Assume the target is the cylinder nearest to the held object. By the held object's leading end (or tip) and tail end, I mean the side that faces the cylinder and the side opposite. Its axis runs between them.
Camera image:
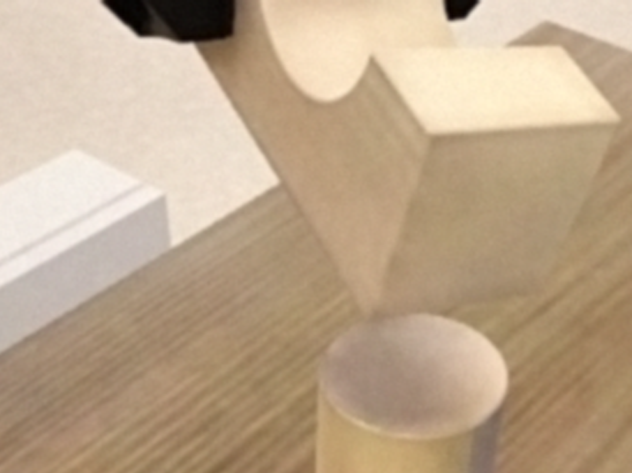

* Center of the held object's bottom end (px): (359, 158)
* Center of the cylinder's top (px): (414, 368)
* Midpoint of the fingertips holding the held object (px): (309, 27)
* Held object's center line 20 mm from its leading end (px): (393, 35)
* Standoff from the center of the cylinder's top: 26.2 mm
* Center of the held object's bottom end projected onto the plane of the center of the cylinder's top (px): (356, 306)
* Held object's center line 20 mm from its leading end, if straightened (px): (362, 21)

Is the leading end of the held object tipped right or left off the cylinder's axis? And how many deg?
Left, 12°

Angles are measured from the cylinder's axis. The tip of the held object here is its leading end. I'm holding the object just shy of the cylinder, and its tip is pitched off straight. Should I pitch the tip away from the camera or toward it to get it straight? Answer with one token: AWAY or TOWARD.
TOWARD

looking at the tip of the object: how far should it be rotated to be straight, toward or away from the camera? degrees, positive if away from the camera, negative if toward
-6°

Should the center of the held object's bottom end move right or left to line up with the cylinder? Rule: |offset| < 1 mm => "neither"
Right

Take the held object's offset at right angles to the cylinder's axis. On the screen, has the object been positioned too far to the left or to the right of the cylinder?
It has been positioned too far to the left.

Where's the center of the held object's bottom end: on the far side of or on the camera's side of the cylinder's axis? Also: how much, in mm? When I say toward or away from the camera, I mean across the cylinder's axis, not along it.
Far side, 15.0 mm
